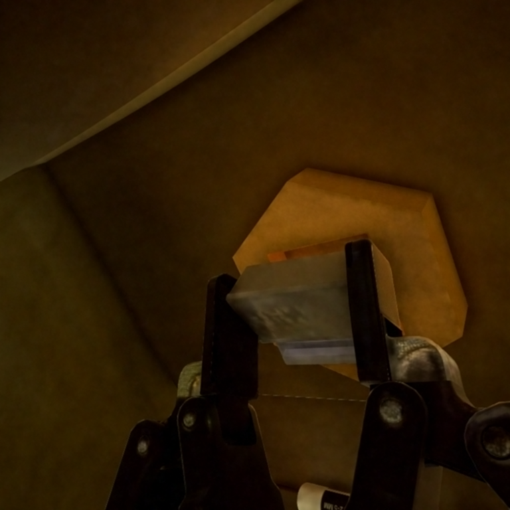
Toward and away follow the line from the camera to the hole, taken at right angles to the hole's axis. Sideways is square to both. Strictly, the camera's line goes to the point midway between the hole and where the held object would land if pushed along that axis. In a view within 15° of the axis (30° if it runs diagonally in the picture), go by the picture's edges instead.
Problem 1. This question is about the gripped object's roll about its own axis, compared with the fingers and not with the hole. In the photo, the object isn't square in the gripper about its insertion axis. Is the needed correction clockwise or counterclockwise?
Counterclockwise

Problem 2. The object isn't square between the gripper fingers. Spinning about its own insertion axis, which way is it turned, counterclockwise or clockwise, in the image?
clockwise

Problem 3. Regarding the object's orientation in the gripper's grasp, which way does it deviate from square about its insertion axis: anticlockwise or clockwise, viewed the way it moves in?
Clockwise

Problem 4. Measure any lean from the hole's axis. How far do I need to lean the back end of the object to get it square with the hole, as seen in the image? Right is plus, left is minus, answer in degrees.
-11.1°

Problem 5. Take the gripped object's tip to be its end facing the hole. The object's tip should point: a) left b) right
b

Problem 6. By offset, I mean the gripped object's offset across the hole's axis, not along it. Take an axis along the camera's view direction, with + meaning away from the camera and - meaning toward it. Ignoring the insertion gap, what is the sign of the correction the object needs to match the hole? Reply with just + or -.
+

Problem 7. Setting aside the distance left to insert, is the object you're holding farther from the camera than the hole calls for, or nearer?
Nearer

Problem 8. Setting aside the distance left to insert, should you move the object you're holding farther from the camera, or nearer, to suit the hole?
Farther

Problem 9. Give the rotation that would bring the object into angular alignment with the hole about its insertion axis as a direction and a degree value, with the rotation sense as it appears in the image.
anticlockwise 6.5 deg
